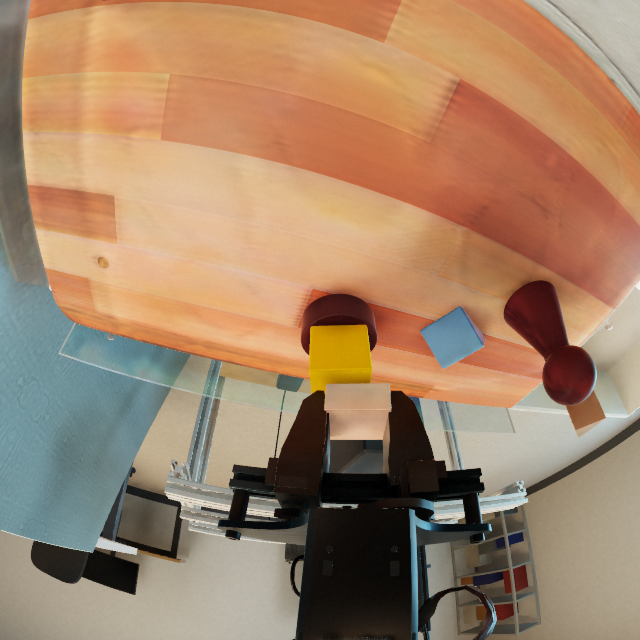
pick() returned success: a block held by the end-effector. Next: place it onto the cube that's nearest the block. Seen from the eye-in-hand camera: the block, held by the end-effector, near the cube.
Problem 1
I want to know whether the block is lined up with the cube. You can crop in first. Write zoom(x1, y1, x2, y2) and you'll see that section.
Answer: zoom(270, 310, 450, 490)
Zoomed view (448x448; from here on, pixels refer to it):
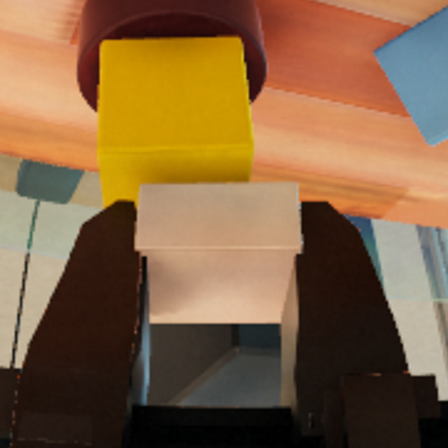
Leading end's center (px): [218, 225]
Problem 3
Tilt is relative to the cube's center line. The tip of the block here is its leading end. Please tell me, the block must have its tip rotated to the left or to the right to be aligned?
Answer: To the left.
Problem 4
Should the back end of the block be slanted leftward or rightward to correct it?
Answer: It should be slanted rightward.
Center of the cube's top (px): [175, 193]
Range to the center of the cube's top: 15.2 cm
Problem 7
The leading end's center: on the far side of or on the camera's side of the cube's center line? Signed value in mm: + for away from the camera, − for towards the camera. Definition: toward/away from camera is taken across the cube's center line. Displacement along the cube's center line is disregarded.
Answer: +5.0
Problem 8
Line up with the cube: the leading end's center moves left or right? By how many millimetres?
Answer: 7.8 mm left
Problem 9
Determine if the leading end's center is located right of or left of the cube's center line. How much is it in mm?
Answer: 7.8 mm right
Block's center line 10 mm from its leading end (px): [218, 270]
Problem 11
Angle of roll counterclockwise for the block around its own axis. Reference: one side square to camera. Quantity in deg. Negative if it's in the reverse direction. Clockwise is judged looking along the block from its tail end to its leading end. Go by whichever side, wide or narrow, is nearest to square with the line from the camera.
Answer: 0
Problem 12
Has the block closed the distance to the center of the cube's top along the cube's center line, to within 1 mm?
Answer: No
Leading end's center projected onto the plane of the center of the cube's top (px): [217, 205]
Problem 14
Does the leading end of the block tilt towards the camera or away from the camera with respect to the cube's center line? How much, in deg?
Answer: 3° away
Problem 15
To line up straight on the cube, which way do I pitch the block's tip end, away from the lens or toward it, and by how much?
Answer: Toward the lens, 3°
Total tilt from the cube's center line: 5°
